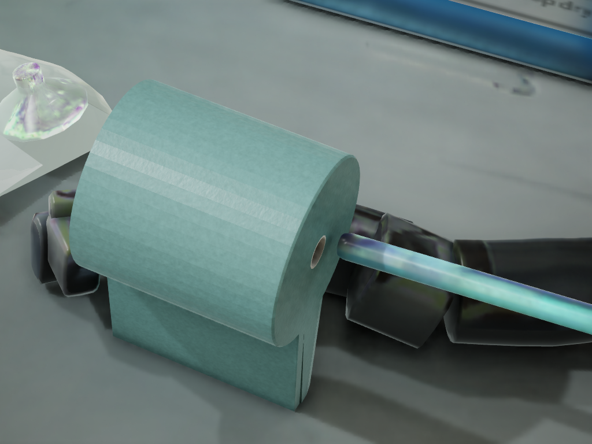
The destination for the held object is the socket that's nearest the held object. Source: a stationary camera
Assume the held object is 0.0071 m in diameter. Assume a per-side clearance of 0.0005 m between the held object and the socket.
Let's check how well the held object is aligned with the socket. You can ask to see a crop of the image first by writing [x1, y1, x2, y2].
[290, 170, 450, 330]
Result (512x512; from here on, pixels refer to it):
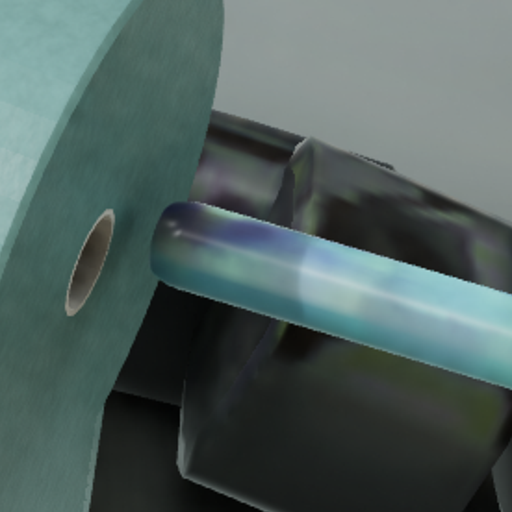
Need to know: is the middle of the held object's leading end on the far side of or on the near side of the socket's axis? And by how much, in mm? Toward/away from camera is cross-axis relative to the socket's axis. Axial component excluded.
far side, 6.9 mm
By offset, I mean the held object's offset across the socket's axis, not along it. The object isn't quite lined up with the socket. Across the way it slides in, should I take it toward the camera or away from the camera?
toward
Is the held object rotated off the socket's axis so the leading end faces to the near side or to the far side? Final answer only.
far side
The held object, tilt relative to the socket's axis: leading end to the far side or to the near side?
far side
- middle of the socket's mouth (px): [90, 262]
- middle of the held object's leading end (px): [161, 237]
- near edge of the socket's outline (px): [78, 258]
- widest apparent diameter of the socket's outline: 104 px
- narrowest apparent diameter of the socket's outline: 24 px
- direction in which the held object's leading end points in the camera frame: [-0.91, -0.27, 0.32]
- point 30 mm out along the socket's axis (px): [438, 399]
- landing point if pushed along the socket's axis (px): [126, 223]
